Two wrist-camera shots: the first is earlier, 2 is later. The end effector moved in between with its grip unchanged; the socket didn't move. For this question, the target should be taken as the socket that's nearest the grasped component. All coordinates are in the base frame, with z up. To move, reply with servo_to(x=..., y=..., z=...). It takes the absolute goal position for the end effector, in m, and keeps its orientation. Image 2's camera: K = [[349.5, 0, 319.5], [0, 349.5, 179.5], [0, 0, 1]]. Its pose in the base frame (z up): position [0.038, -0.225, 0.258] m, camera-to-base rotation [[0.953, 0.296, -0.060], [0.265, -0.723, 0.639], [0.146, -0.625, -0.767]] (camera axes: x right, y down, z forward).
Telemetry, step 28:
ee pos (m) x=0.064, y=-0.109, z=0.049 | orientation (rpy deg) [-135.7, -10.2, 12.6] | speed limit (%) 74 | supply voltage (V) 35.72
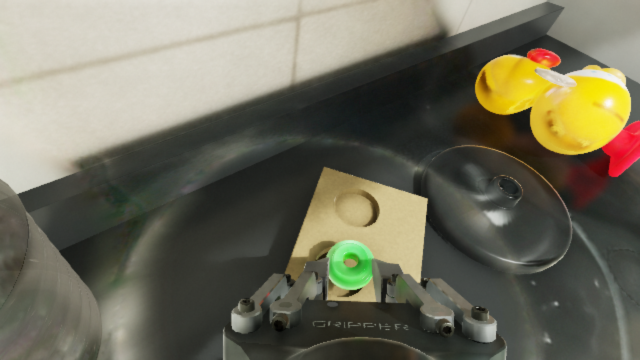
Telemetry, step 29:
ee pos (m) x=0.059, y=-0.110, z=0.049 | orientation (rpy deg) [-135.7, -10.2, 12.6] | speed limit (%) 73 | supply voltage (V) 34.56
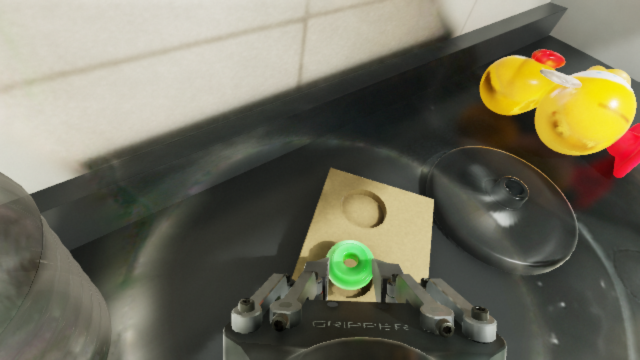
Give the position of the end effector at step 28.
x=0.064, y=-0.109, z=0.049

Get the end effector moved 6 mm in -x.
servo_to(x=0.053, y=-0.110, z=0.049)
